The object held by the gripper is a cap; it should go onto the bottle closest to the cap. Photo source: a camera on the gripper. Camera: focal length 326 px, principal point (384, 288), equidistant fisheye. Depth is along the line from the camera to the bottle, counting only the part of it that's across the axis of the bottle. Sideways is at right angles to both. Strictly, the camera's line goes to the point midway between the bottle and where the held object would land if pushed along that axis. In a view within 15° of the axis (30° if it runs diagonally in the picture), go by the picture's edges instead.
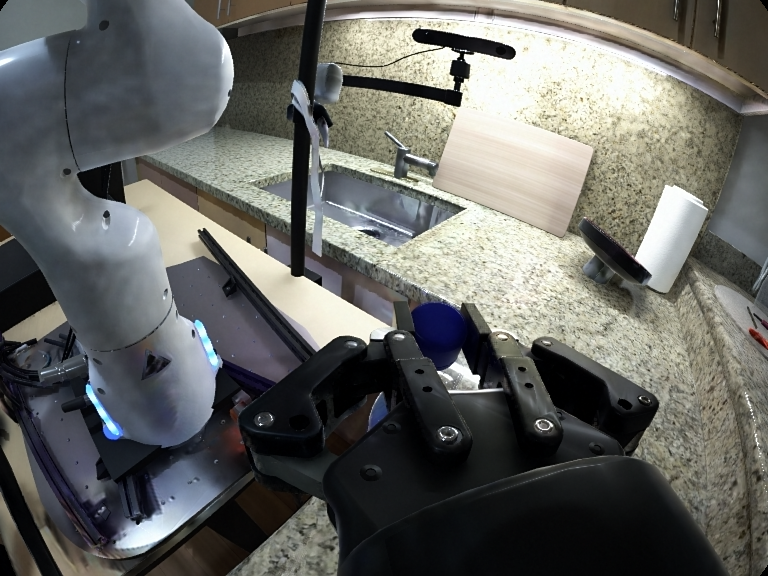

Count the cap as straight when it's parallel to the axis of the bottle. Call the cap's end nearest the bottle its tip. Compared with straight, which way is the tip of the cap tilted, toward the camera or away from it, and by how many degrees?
Away from the camera, 12°

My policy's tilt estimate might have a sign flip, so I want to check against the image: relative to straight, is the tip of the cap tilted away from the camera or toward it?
The tip is tilted away from the camera.
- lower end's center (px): (431, 347)
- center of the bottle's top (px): (443, 366)
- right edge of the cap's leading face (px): (458, 356)
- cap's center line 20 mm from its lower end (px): (437, 324)
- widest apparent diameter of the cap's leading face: 56 px
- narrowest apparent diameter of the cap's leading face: 46 px
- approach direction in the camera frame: [-0.13, 0.81, 0.58]
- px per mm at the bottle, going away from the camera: 1.3
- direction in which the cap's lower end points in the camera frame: [-0.04, 0.69, 0.73]
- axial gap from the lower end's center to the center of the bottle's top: 13.6 mm
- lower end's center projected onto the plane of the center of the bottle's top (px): (426, 364)
